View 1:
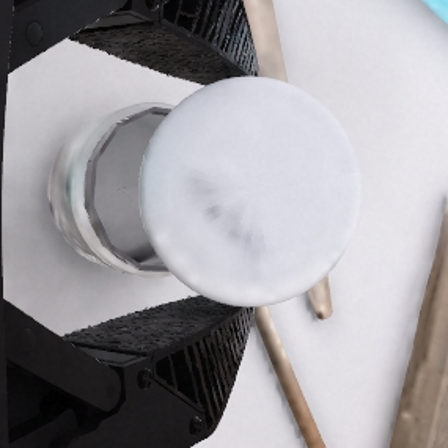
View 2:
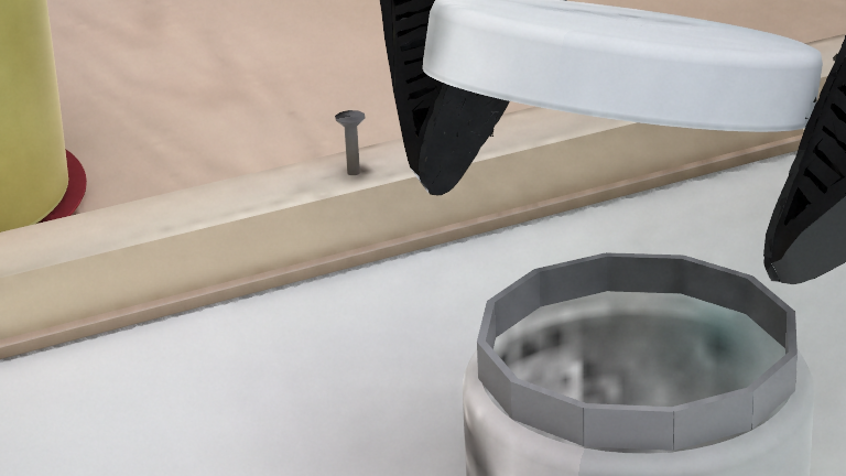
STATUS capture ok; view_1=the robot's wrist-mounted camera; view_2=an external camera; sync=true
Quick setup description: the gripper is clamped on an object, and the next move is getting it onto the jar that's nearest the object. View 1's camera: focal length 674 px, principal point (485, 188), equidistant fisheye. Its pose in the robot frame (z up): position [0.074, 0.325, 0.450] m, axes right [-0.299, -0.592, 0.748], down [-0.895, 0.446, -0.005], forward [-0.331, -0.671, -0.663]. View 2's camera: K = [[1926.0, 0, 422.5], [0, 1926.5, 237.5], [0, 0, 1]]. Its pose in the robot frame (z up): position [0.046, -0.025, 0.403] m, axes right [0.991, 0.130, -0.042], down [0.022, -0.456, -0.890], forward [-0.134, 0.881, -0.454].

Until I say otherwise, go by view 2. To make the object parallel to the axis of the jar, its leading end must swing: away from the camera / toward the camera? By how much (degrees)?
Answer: Away, 16 deg

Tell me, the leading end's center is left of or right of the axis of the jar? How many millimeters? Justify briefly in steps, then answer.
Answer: Leading end at (616, 93), jar at (637, 326)
Gap along the axis ≈ 43.8 mm
Pushed straight on, it lands at (615, 342)
Its miss has a component of 21.6 px left
Scale that way ≈ 6.16 px/mm
Offset = 21.6 / 6.16 = 3.5 mm
Final answer: Left, 3.5 mm

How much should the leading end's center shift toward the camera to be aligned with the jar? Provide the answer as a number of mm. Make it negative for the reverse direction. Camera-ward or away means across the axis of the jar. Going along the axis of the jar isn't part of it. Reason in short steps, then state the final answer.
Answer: View 2: leading end at (616, 93), jar at (637, 326)
View 1: leading end at (247, 191), jar at (166, 190)
Let g be the gap along the axis, d the offset away from view 2's camera, and s the offset to the right in view 2
s ≈ -3.5 mm
In view 2 it looks 35.3 mm out along the axis: 0.87 g + 0.5 d = 35.3
In view 1 it looks 22.0 mm out along the axis: 0.36 g - 0.82 d - 0.44 s = 22.0
Solving: g = 43.9 mm, d = -5.7 mm
Final answer: -5.7
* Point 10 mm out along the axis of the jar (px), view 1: (178, 190)
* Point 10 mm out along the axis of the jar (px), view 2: (637, 272)
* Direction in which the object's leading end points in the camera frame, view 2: [-0.12, 0.97, 0.21]
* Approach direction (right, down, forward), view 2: [0.04, 0.89, 0.45]
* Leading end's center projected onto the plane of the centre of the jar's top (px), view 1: (185, 191)

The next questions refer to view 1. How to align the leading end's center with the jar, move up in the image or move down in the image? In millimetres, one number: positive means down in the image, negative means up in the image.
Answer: -0.5

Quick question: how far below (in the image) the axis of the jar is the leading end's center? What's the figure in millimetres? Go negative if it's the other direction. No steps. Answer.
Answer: 0.5
